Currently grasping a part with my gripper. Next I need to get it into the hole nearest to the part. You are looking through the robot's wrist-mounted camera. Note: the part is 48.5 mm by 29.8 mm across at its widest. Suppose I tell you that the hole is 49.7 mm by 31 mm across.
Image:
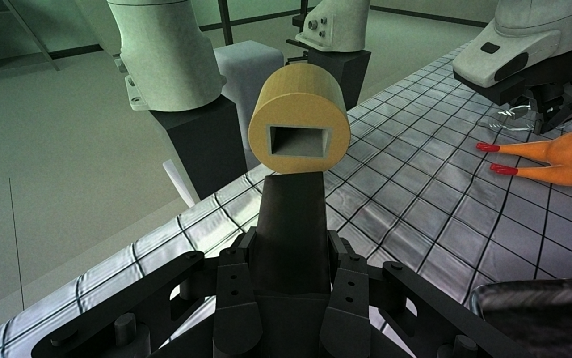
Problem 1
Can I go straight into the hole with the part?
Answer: Not yet. Turn the part 11 deg clockwise, as seen from its back end. Shift the part 21 mm toward the viewer. Then push it straight in.

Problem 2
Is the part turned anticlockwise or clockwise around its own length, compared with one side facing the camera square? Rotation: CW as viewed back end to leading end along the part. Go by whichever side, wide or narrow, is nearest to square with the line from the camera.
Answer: anticlockwise

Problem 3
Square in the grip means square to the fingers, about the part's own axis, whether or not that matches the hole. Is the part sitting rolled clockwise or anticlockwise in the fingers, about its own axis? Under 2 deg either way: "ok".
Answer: anticlockwise

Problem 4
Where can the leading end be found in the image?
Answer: (296, 184)

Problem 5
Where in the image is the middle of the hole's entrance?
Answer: (298, 142)

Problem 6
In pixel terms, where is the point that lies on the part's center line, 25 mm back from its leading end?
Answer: (295, 208)

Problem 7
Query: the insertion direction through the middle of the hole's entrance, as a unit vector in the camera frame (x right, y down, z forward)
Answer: [0.07, -0.74, 0.67]

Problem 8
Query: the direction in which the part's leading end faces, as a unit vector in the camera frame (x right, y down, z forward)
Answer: [0.06, -0.74, 0.67]

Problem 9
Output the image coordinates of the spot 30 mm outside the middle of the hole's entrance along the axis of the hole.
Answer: (297, 166)

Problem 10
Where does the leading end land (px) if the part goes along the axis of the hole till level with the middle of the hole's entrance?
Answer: (297, 160)
